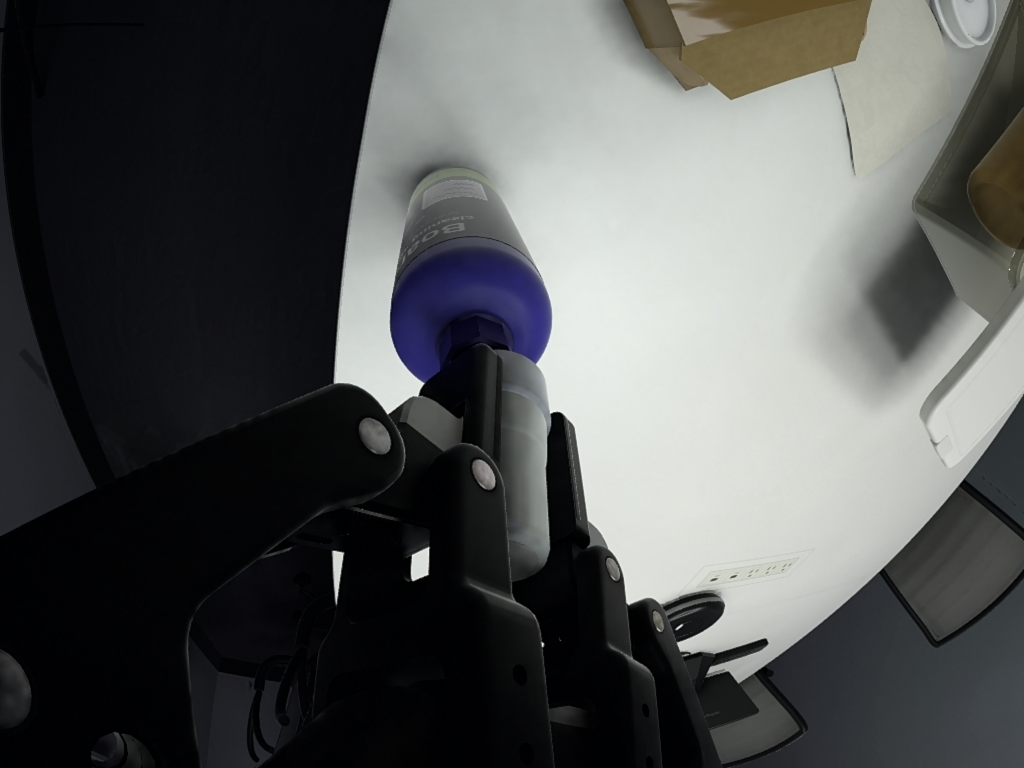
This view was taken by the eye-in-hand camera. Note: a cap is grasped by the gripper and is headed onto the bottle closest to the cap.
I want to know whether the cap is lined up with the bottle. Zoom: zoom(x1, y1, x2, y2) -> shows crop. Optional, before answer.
zoom(380, 270, 580, 470)
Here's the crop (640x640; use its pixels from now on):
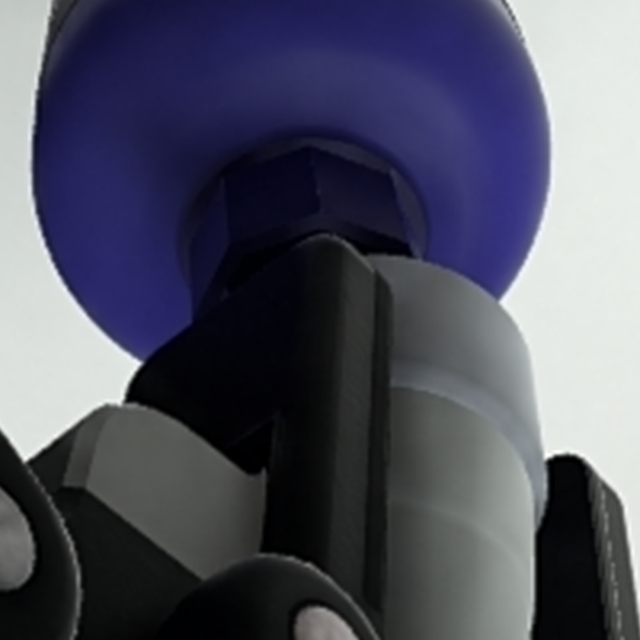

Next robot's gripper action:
Swing the cap's back end 7.2 degrees right, pivoting on its leading end. Shift the cap 3.9 mm left and 4.8 mm to the near side. Then slide it straight on.
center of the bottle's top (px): [316, 317]
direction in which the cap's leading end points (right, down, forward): [-0.02, -0.59, 0.80]
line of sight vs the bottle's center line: 35.3 degrees
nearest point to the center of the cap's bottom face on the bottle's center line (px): [320, 344]
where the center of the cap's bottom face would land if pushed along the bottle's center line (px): [372, 355]
